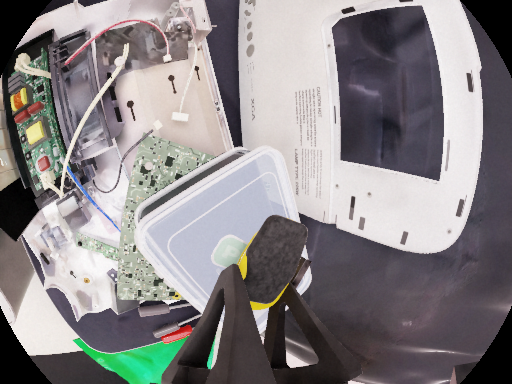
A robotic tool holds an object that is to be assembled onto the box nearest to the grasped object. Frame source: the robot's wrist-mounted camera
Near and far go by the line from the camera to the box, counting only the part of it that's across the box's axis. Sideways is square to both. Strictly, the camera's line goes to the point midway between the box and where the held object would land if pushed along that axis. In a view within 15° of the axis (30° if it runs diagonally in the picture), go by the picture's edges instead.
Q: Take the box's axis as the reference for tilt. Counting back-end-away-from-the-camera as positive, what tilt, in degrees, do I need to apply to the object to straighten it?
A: 14 degrees

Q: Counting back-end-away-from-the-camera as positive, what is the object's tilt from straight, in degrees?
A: -14 degrees

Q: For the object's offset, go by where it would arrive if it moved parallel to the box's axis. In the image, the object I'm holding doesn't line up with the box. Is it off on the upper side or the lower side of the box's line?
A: upper

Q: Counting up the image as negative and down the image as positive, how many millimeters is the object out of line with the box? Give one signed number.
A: -8.4 mm

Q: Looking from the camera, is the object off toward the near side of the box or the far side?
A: Near side
